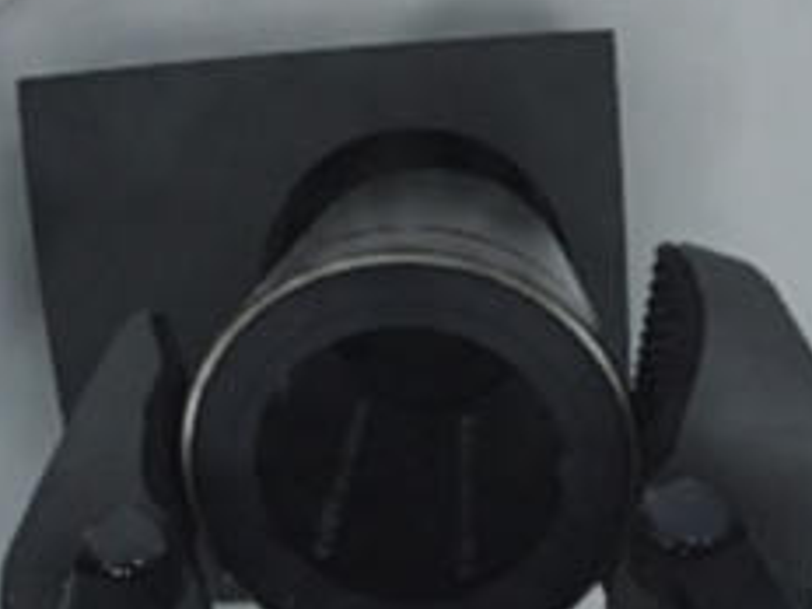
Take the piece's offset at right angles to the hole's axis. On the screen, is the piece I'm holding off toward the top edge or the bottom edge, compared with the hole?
bottom
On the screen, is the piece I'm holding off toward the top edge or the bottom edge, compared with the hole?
bottom
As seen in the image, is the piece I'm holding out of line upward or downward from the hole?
downward
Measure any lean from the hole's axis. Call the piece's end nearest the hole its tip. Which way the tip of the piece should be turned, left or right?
It should be turned to the left.
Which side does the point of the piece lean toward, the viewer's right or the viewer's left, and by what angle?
The viewer's right, 4°
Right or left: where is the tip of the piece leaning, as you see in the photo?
right
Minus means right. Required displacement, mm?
2 mm
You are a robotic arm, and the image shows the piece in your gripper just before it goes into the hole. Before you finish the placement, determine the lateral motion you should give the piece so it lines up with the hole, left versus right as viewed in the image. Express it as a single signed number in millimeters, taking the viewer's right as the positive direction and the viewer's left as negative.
-2 mm
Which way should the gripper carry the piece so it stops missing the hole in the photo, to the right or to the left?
It should carry it to the left.
